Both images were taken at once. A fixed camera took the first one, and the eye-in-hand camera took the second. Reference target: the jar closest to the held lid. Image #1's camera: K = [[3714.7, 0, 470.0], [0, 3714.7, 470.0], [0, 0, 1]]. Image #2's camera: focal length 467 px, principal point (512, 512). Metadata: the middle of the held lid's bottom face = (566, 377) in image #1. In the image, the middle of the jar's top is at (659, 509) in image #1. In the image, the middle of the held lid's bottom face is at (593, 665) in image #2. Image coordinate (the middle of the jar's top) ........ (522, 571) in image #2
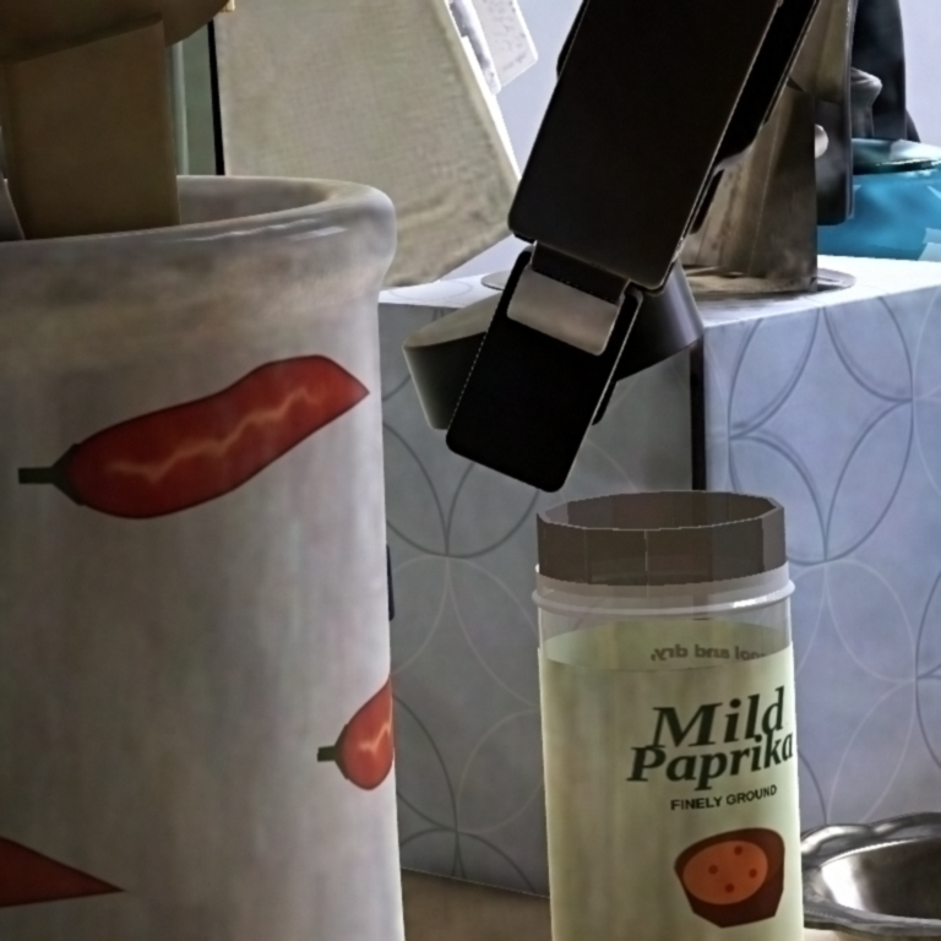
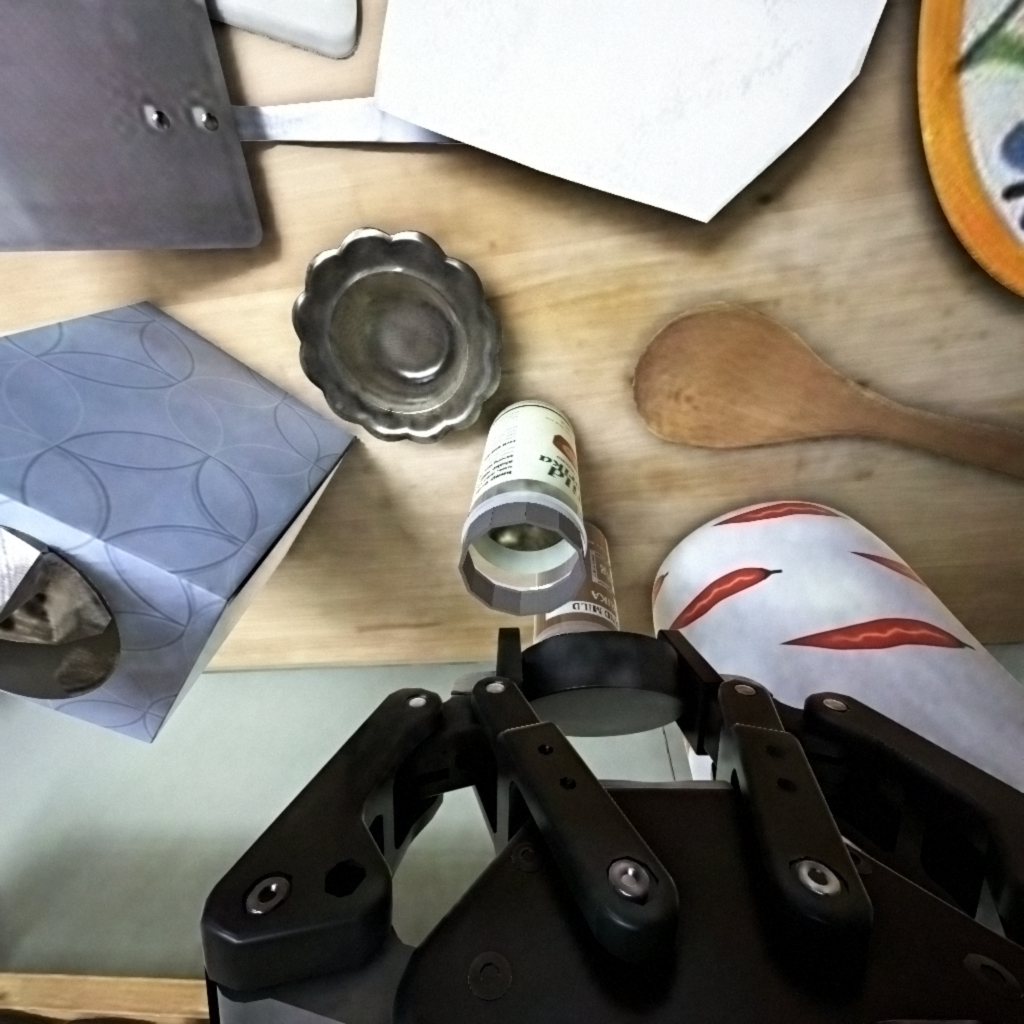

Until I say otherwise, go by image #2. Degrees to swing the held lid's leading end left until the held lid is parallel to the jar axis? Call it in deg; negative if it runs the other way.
-2
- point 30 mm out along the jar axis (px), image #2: (517, 638)

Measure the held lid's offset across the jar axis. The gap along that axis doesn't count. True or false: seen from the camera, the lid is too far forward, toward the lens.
False
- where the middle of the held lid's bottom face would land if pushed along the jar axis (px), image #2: (587, 601)

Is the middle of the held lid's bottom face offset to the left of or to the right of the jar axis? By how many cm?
right, 2.33 cm
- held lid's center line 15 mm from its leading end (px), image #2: (599, 714)
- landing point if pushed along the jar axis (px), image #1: (573, 533)

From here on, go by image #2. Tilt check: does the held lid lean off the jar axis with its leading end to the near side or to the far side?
near side

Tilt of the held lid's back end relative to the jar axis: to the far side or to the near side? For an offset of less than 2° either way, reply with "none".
far side
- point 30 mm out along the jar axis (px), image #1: (653, 346)

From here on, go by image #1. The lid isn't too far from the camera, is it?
No, it isn't.

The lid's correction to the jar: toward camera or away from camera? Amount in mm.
Away from camera, 22.8 mm.

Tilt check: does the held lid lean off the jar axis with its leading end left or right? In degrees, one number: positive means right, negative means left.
17

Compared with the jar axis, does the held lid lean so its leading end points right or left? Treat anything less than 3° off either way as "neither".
right

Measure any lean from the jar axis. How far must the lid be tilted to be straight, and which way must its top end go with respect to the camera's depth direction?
2 degrees, top end away from the camera
